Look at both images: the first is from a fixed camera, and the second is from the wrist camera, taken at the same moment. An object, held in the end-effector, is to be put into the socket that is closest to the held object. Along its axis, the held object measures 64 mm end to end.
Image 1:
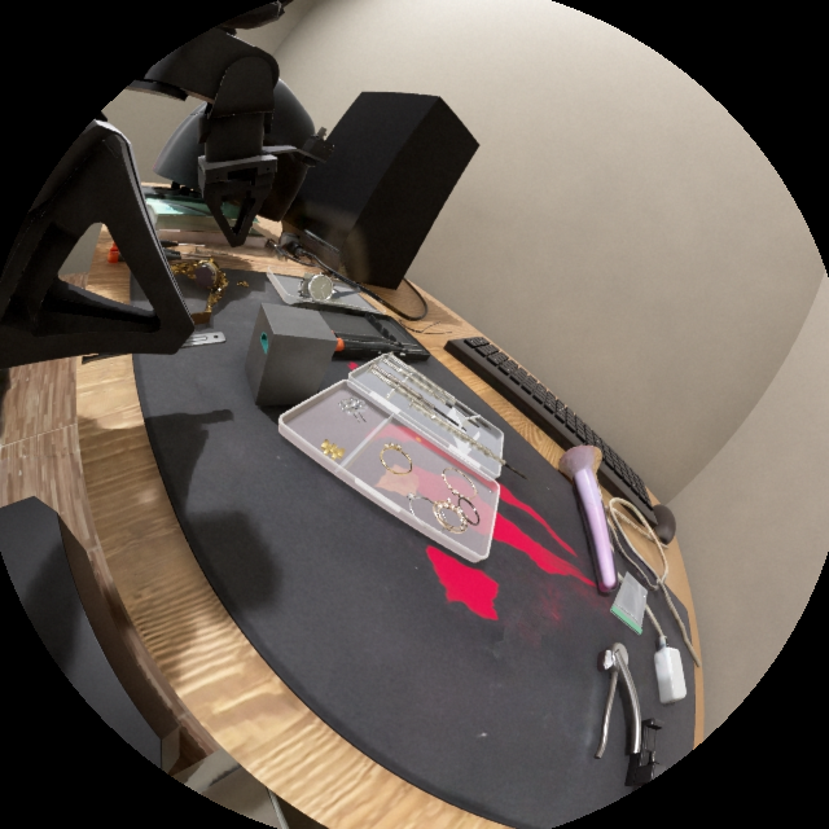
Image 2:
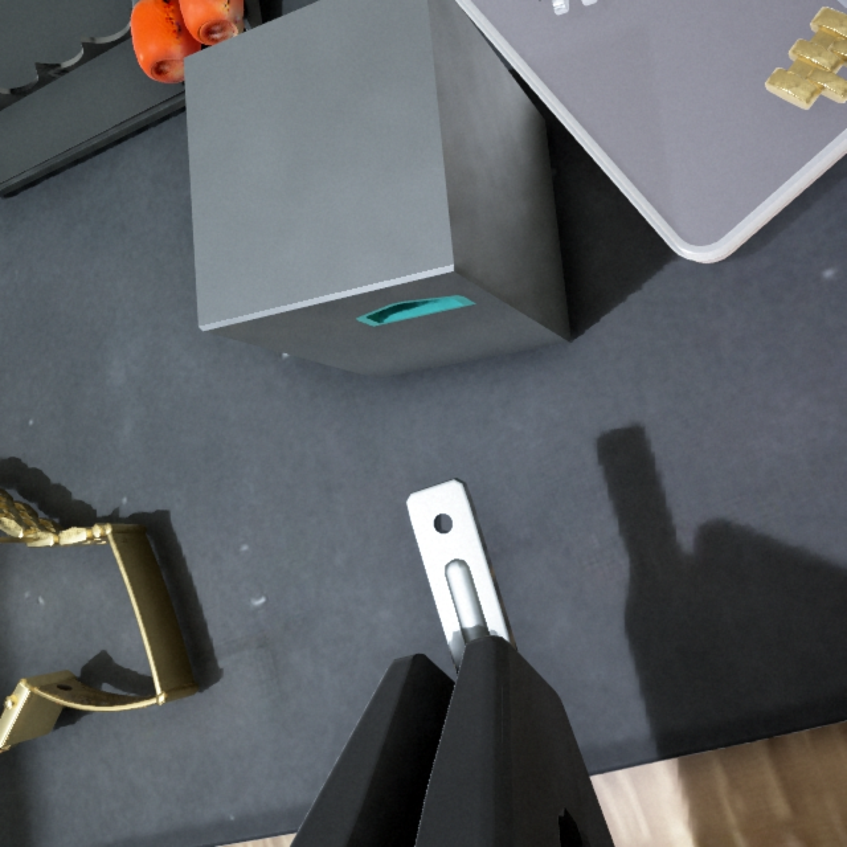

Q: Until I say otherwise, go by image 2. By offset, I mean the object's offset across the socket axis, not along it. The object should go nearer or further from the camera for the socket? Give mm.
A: Further, 2 mm.

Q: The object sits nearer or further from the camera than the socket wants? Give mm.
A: Nearer, 2 mm.

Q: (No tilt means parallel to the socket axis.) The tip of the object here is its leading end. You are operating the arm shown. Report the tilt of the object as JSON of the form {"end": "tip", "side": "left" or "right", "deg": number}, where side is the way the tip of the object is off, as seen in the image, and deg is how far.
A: {"end": "tip", "side": "left", "deg": 11}

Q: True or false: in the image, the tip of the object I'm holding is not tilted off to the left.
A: False

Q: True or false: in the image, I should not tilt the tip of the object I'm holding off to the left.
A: True

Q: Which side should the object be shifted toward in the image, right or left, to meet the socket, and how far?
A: Left, 1 mm

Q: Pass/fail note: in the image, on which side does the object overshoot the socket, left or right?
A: Right

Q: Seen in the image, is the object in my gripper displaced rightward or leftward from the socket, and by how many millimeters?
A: Rightward, 1 mm
